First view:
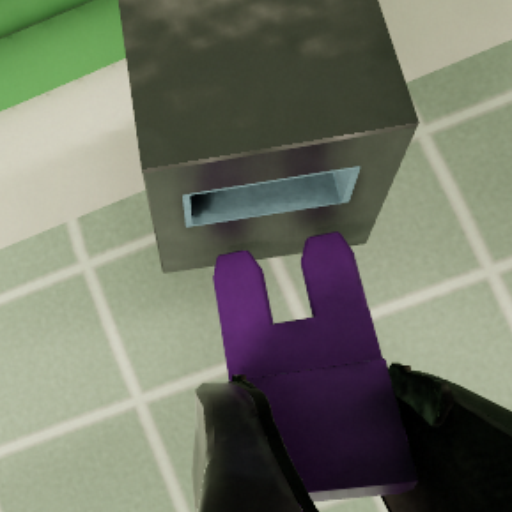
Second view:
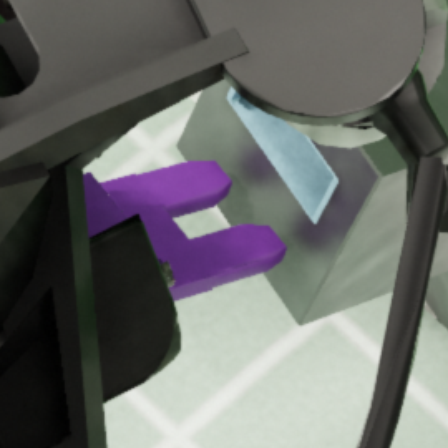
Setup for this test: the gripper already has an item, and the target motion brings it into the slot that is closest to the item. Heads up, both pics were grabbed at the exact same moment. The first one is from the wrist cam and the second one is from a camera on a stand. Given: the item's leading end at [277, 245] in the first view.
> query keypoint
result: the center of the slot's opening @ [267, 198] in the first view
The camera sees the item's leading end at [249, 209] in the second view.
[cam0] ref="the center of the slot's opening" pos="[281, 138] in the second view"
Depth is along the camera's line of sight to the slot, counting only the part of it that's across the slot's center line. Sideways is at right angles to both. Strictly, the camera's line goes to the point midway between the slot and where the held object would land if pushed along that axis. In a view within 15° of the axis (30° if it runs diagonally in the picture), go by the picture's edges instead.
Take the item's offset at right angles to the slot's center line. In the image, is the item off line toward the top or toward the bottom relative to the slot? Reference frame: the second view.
Toward the bottom
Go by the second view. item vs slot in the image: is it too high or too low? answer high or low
low
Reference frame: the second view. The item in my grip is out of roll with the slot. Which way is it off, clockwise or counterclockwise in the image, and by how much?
Counterclockwise, by 8°.
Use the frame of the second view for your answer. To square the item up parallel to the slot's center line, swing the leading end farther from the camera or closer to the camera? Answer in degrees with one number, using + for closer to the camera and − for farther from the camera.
3
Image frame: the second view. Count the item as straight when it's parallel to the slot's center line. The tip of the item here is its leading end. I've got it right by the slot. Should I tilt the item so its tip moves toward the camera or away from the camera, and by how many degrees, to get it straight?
Tip toward the camera, 3°
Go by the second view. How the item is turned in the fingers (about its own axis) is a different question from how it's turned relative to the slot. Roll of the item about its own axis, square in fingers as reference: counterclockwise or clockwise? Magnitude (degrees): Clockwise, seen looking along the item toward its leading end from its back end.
21 degrees counterclockwise
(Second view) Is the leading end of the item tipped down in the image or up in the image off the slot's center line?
down
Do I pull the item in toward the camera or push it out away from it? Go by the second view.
Pull it in toward the camera, 13 mm.
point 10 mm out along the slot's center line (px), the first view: [279, 250]
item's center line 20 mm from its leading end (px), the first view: [297, 341]
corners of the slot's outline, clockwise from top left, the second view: [250, 58], [334, 176], [312, 218], [230, 101]
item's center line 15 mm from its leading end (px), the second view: [180, 228]
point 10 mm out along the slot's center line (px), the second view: [234, 153]
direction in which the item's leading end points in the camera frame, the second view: [0.76, -0.23, 0.61]
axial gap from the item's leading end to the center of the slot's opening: 2 mm
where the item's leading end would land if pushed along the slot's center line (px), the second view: [259, 205]
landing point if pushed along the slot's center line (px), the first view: [274, 236]
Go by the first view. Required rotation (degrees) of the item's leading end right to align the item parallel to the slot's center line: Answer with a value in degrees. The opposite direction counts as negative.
0
